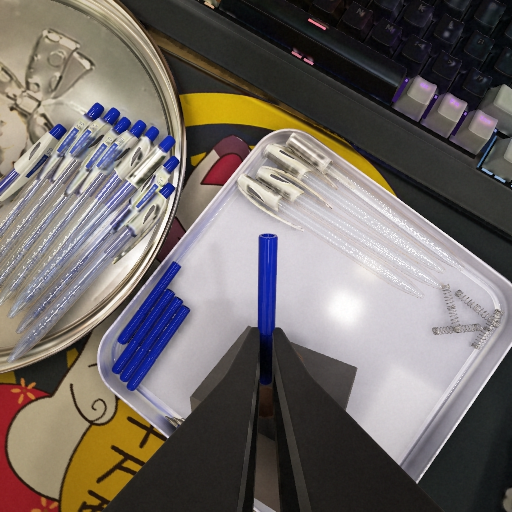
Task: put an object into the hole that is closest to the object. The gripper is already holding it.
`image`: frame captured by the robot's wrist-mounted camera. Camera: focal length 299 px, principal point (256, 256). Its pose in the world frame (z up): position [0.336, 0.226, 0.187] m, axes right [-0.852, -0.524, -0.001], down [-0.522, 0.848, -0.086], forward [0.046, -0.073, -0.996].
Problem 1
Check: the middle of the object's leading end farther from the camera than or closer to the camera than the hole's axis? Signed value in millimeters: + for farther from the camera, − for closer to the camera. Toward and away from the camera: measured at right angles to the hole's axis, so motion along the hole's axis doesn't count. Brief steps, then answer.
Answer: Leading end at (265, 381), hole at (264, 401)
Gap along the axis ≈ 8.3 mm
Pushed straight in, it lands at (264, 395)
Its miss has a component of 6.0 px farther from the camera
Scale that way ≈ 2.34 px/mm
Offset = 6.0 / 2.34 = 2.6 mm
Answer: 2.6
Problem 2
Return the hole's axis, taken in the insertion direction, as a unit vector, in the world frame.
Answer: [-0.41, 0.72, -0.55]
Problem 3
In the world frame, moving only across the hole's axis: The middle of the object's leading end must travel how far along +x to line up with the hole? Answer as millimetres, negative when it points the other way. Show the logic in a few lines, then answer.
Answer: Move right ≈ 0.3 mm, along [-0.89, -0.46, 0.05]
Move farther from the camera ≈ -2.6 mm, along [0.22, -0.51, -0.83]
x: 0.3 × -0.89 + -2.6 × 0.22 = -0.8 mm
Answer: -0.8
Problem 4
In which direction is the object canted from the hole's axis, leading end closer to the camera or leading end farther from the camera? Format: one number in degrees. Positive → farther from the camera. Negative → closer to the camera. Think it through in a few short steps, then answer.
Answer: Leading end at (265, 381)
50 mm back along its center line: (267, 253)
If it were straight, that would be at (273, 265)
The difference has a component of 13.9 px farther from the camera
At about 1.59 px/mm, that's 13.9 / 1.59 = 8.7 mm
Its tail end leans asin(8.7 / 50) = 10° that way, so its leading end points closer to the camera
Answer: -10
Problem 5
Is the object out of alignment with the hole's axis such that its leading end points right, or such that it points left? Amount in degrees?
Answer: 2° right
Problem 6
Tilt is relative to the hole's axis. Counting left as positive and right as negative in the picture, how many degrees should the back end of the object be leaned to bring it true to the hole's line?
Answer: -2°
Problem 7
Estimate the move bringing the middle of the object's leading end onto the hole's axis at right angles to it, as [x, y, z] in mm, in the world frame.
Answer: [-0.8, 1.2, 2.2]
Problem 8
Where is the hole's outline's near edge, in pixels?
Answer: (263, 416)
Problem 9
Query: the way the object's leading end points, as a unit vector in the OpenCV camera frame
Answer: [-0.01, 0.95, 0.32]
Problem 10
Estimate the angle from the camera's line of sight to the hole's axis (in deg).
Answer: 35
